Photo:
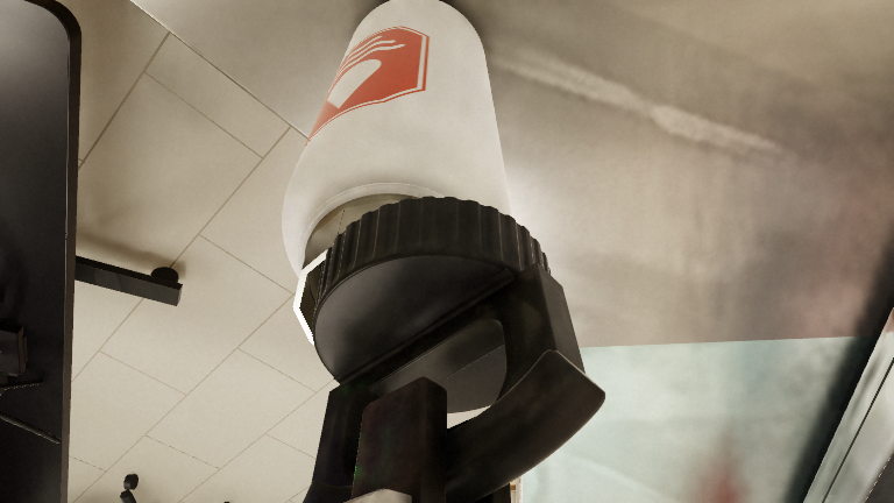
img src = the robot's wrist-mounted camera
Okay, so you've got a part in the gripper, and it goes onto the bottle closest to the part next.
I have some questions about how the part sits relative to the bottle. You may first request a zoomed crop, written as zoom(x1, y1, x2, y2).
zoom(290, 33, 760, 503)
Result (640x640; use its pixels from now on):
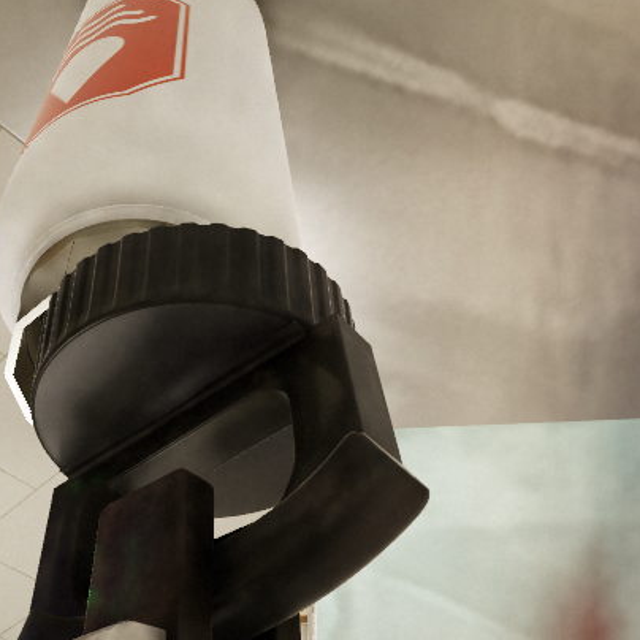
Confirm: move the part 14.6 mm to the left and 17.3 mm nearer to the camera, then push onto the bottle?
Not yet. That move goes the wrong way. Tilt the part's rear end 4 degrees nearer to the camera, pivoting on its leading end. Move the part 14.6 mm to the left and 17.3 mm further from the camera. Then push it straight on.
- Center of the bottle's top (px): x=134, y=379
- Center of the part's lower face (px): x=200, y=347
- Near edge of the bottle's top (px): x=138, y=273
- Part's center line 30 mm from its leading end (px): x=199, y=456
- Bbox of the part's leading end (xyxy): [43, 219, 354, 446]
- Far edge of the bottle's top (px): x=131, y=466
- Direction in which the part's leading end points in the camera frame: [-0.01, -0.65, 0.76]
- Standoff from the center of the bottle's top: 7.0 mm
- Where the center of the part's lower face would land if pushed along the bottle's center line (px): x=200, y=327
